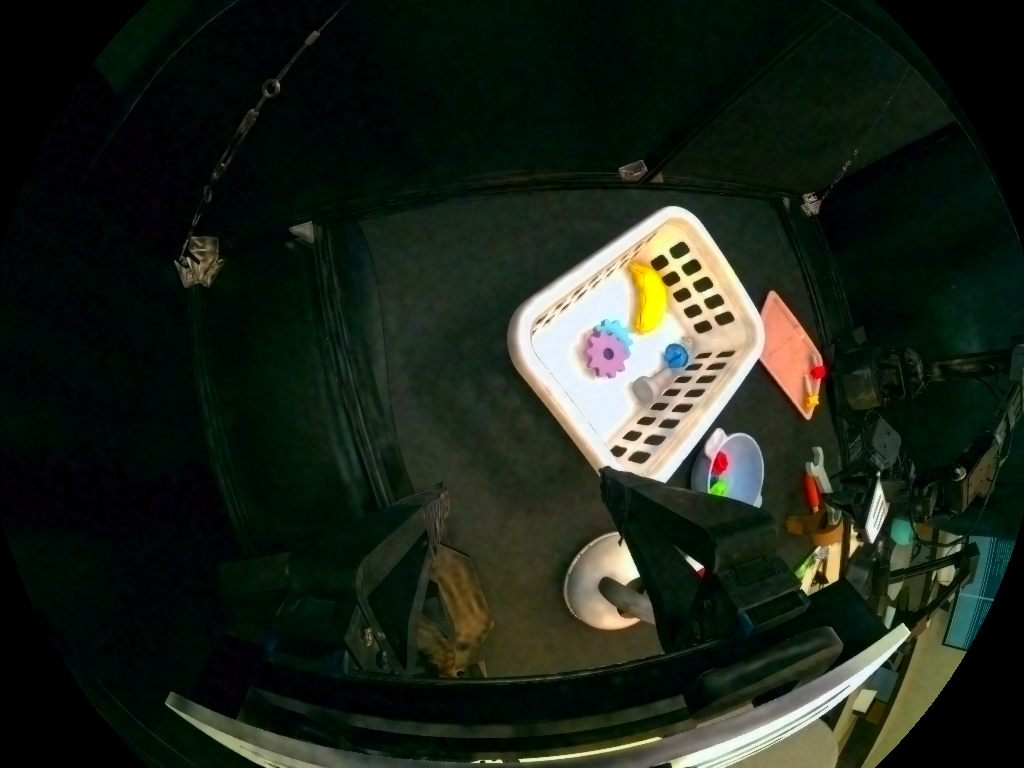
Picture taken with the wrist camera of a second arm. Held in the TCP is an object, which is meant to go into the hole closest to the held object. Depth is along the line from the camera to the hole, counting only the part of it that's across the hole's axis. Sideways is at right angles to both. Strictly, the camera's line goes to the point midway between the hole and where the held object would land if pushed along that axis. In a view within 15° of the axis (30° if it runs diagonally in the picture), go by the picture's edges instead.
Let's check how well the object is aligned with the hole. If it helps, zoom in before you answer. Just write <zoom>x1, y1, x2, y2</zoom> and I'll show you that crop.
<zoom>780, 410, 900, 530</zoom>
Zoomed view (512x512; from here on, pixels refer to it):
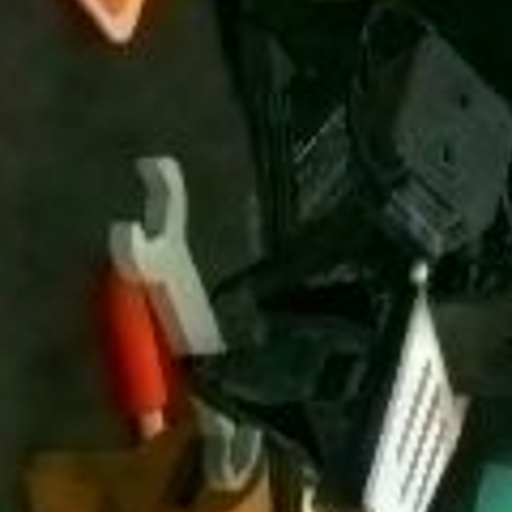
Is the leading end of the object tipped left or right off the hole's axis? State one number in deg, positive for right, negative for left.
10
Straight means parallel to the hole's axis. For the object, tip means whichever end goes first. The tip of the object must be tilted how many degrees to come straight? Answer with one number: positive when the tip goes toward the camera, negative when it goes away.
+13°
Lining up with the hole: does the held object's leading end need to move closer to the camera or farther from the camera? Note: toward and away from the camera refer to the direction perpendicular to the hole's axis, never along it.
farther
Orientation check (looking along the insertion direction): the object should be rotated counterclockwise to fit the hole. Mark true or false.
True
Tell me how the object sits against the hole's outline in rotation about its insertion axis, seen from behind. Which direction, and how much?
Clockwise, 7 degrees
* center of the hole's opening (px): (189, 472)
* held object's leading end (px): (243, 467)
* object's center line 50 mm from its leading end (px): (215, 393)
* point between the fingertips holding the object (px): (184, 339)
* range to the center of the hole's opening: 71.5 cm
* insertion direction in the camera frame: [0.45, 0.89, 0.03]
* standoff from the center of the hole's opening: 7 mm
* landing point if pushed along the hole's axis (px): (244, 481)
